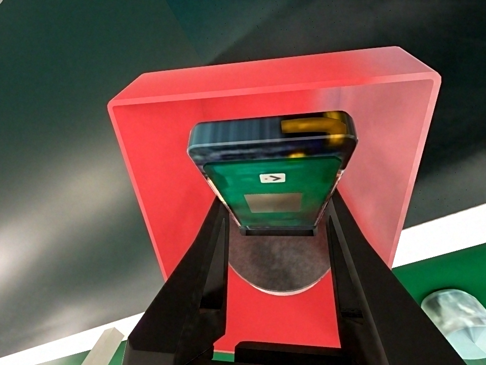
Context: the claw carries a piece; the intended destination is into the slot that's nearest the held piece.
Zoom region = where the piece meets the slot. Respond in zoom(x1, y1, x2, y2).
zoom(160, 20, 400, 260)
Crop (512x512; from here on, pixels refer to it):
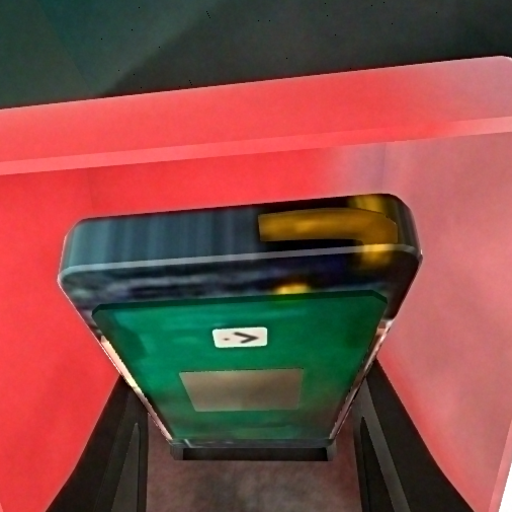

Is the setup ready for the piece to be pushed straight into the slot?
No. Tilt the piece's rear end 3.6 deg to the far side, pivoting on its leading end. Then guide it straight in.

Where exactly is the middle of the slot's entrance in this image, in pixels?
[250, 437]

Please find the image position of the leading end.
[249, 433]

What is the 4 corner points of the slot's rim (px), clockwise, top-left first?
[172, 415], [332, 413], [337, 461], [169, 460]

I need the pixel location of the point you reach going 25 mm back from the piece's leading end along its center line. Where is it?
[246, 411]

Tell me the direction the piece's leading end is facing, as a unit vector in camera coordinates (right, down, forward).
[0.16, 0.43, 0.89]

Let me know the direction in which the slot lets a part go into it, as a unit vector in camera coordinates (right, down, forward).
[0.17, 0.49, 0.86]

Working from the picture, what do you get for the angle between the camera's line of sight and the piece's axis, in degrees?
15.7 deg

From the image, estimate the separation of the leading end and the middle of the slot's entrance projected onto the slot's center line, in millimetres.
6 mm

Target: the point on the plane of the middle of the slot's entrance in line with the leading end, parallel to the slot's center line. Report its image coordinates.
[250, 438]

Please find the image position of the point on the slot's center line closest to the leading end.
[249, 431]

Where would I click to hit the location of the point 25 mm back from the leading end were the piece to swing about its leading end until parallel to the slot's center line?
[245, 406]
